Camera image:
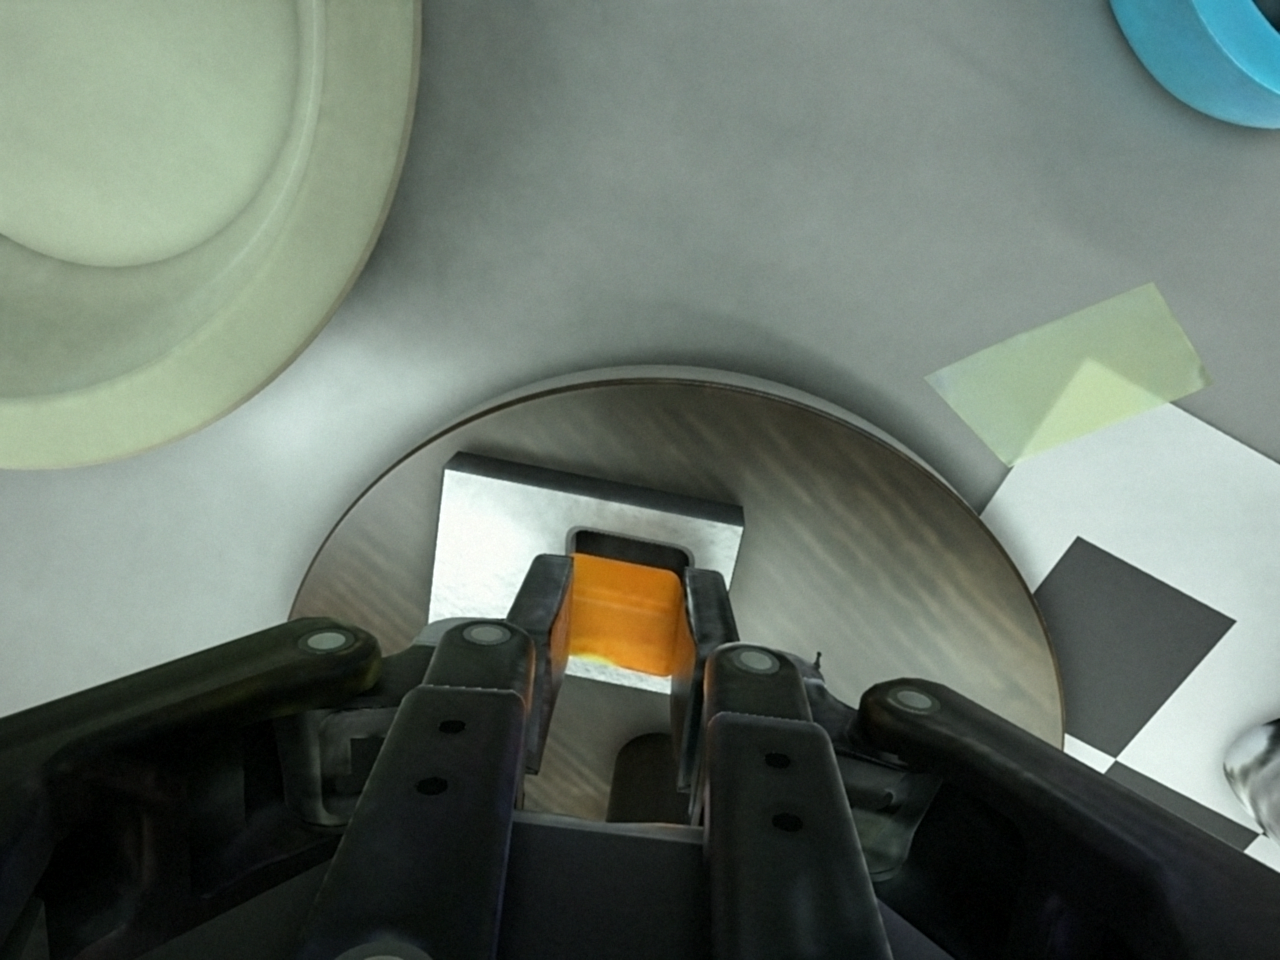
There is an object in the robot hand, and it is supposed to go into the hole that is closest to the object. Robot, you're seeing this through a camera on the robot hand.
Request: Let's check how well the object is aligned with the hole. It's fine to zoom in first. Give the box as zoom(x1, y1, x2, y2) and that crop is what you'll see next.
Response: zoom(530, 460, 750, 680)
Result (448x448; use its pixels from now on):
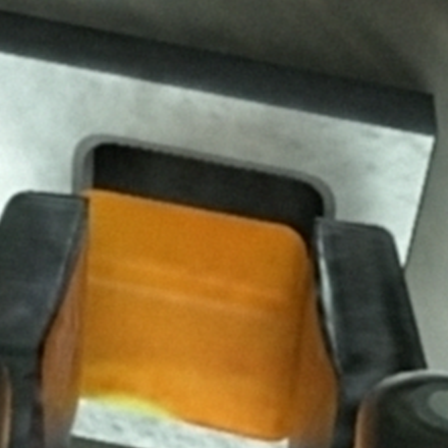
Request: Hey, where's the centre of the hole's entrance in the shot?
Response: (200, 248)
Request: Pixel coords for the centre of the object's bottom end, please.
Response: (189, 274)
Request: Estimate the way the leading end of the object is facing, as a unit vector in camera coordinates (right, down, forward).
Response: [0.12, -0.45, 0.89]
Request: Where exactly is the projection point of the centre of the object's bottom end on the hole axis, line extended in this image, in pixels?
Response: (195, 270)
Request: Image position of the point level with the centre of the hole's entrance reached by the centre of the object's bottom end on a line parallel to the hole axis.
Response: (194, 252)
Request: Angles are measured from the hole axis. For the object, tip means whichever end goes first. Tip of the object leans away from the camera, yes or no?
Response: No
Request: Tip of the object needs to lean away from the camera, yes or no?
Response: Yes
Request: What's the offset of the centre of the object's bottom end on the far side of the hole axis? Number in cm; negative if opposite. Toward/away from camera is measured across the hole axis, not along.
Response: 0.05
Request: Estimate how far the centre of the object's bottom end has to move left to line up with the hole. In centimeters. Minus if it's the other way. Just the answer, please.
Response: -0.05
